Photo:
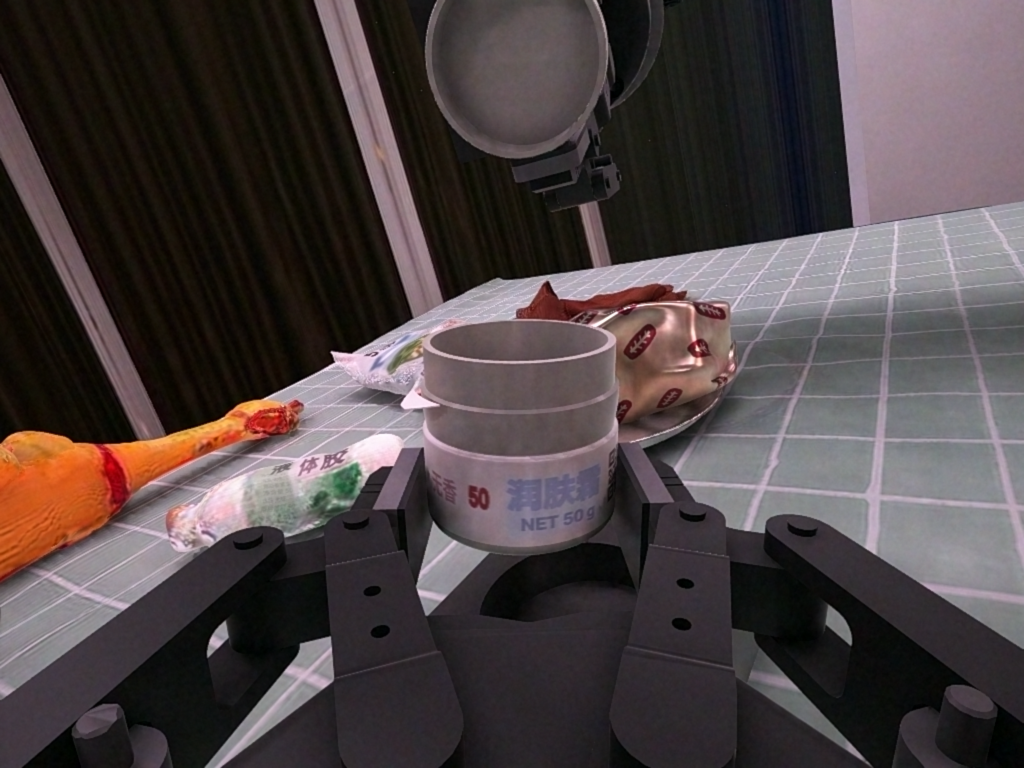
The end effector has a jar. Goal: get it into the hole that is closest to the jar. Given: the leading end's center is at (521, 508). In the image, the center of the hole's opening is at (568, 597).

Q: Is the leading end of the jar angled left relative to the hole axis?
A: Yes
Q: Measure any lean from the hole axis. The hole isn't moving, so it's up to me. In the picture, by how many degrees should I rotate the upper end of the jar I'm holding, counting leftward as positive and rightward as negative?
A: 13°
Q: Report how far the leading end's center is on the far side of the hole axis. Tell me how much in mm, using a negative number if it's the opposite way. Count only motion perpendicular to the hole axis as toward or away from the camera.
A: +1
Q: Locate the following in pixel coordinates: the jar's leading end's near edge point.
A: (532, 560)
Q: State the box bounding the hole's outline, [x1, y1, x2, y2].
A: [479, 542, 661, 670]
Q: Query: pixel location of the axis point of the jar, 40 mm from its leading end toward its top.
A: (519, 361)
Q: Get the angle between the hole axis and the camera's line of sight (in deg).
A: 52 degrees
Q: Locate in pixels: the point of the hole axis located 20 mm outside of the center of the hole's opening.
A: (552, 536)
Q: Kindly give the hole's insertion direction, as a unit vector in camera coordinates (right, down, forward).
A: [0.24, 0.92, 0.30]
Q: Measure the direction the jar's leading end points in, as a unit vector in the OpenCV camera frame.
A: [0.02, 0.95, 0.30]
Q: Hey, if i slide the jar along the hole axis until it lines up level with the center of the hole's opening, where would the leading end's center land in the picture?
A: (546, 600)
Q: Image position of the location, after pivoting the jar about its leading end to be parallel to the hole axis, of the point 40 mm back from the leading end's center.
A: (483, 366)
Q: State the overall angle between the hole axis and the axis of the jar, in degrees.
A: 13 degrees
